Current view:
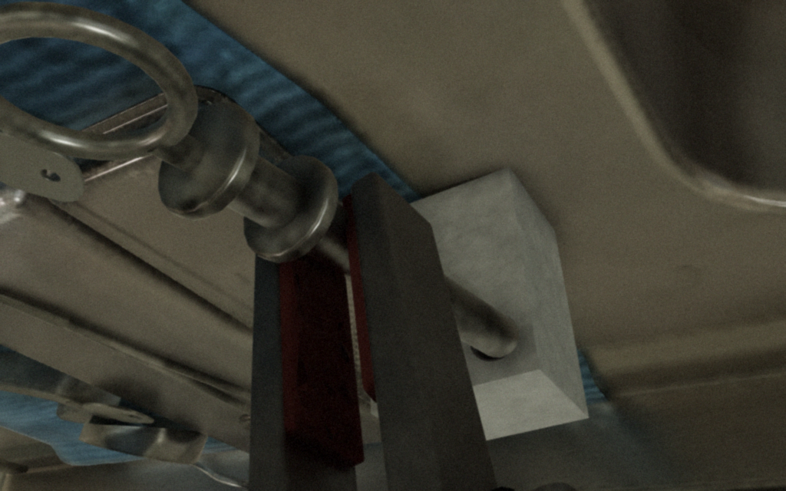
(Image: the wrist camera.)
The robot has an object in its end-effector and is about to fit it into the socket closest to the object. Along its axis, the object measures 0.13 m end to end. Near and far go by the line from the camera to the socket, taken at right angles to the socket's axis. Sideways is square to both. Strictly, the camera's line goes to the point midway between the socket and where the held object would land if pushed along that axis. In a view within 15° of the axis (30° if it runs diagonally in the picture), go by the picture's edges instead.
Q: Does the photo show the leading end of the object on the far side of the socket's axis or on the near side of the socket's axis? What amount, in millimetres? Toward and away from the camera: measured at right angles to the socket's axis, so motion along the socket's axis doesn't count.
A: near side, 5.1 mm
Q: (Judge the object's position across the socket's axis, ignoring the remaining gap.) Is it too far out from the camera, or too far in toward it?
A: Too far in toward the camera, 5.1 mm.
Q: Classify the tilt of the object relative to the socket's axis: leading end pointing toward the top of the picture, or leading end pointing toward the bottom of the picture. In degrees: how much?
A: up, 7°
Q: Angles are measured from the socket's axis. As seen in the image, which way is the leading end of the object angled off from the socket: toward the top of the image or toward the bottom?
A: top
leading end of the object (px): (502, 338)
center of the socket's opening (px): (493, 337)
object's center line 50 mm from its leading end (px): (379, 266)
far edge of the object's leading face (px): (489, 326)
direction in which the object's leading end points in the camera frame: [0.56, 0.36, 0.75]
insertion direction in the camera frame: [0.49, 0.47, 0.73]
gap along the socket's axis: 4.9 mm
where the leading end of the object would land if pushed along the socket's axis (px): (510, 346)
